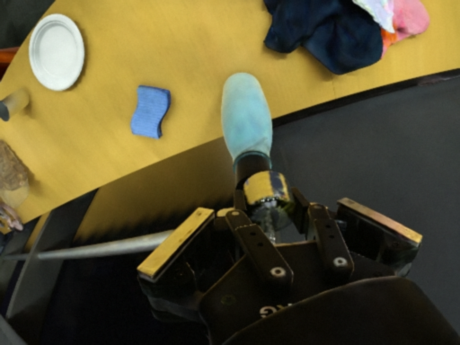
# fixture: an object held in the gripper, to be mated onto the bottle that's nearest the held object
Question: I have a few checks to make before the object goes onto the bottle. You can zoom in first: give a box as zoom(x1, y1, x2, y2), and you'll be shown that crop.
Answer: zoom(200, 140, 300, 240)
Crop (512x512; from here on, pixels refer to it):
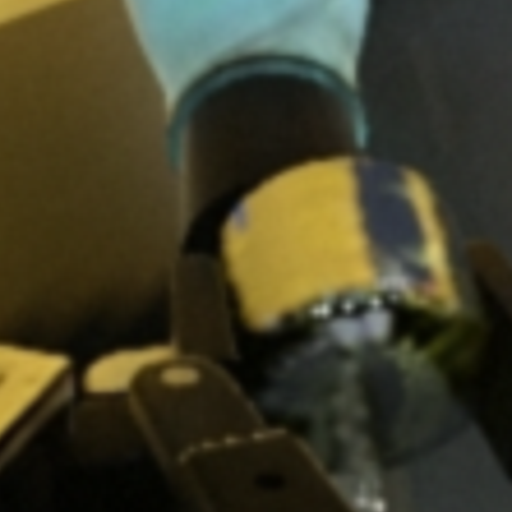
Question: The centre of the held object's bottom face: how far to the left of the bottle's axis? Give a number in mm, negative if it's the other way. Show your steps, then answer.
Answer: Leading end at (337, 255), bottle at (280, 251)
Gap along the axis ≈ 10.0 mm
Pushed straight on, it lands at (330, 211)
Its miss has a component of 54.9 px to the right
Scale that way ≈ 5.98 px/mm
Offset = 54.9 / 5.98 = 9.2 mm
So: -9.2
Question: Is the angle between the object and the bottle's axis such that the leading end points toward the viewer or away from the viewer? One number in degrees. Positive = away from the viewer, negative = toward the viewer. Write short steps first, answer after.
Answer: Leading end at (337, 255)
30 mm back along its center line: (364, 399)
If it were straight, that would be at (361, 410)
The difference has a component of 9.4 px toward the viewer
At about 4.14 px/mm, that's 9.4 / 4.14 = 2.3 mm
Its rear end leans asin(2.3 / 30) = 4° that way, so its leading end points away from the viewer
So: 4
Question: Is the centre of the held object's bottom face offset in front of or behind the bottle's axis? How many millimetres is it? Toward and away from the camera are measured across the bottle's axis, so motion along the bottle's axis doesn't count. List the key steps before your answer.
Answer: Leading end at (337, 255), bottle at (280, 251)
Gap along the axis ≈ 10.0 mm
Pushed straight on, it lands at (330, 211)
Its miss has a component of 32.4 px toward the viewer
Scale that way ≈ 4.21 px/mm
Offset = 32.4 / 4.21 = 7.7 mm
So: 7.7 mm in front
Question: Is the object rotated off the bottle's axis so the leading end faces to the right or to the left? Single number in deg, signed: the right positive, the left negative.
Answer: -1
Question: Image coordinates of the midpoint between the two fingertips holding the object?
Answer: (334, 303)
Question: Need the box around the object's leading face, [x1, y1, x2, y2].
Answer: [215, 156, 457, 341]
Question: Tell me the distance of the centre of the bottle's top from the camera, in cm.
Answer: 18.6 cm
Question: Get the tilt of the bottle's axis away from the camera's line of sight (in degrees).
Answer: 46
